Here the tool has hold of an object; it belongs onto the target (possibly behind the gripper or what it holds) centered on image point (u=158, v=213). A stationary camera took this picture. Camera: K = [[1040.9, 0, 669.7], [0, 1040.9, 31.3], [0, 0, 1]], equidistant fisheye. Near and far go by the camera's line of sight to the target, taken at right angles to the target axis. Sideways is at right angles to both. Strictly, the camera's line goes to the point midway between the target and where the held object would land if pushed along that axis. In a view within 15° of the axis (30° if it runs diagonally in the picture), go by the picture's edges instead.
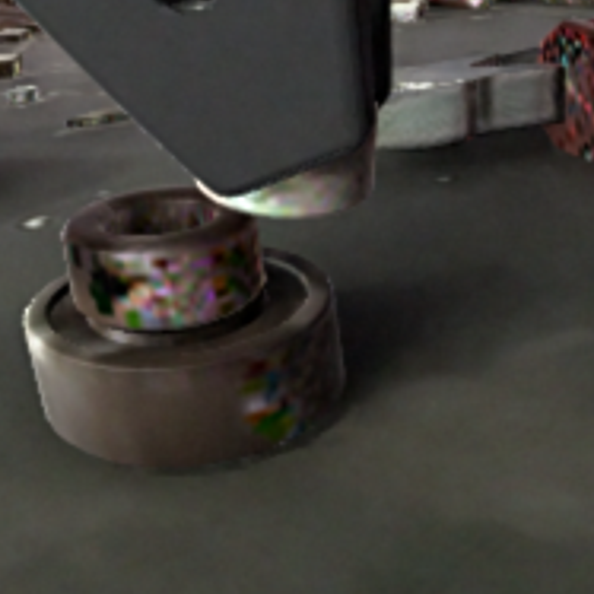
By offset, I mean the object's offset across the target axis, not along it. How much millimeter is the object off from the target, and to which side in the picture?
11.9 mm to the right
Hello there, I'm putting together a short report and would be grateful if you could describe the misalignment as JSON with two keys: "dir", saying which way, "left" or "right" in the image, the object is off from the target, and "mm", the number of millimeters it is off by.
{"dir": "right", "mm": 11.9}
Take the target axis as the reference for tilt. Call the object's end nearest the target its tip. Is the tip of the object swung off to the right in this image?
No.
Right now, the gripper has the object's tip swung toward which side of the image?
Left
